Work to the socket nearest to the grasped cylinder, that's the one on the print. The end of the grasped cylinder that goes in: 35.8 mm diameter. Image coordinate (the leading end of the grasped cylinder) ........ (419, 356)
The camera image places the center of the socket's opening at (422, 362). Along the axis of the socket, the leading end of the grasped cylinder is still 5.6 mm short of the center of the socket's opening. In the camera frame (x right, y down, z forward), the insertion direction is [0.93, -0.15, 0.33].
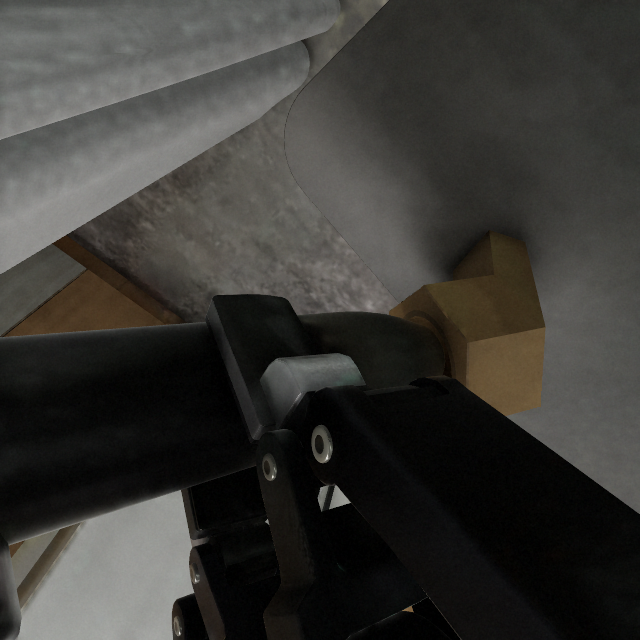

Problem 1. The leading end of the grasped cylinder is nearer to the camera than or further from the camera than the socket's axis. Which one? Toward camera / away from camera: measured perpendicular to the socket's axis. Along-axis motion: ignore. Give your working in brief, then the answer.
Leading end at (419, 356), socket at (422, 362)
Gap along the axis ≈ 5.6 mm
Pushed straight in, it lands at (431, 354)
Its miss has a component of 10.5 px nearer to the camera
Scale that way ≈ 1.38 px/mm
Offset = 10.5 / 1.38 = 7.6 mm
Answer: Nearer
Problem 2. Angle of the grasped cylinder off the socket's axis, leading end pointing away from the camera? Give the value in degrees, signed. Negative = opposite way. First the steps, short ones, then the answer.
If it were straight, the grasped cylinder would be seen about 59° from end-on
It's seen about 39° from end-on
Its tail end leans 59 - 39 = 20° nearer to the camera, so its leading end points further from the camera
Answer: 20
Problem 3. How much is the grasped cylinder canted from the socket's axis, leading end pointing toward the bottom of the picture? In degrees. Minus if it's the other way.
0
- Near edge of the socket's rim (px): (449, 357)
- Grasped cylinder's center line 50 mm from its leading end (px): (316, 377)
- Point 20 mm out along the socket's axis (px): (377, 371)
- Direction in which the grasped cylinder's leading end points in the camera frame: [0.77, -0.07, 0.64]
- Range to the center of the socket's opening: 18.7 cm
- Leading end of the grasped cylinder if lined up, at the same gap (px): (410, 364)
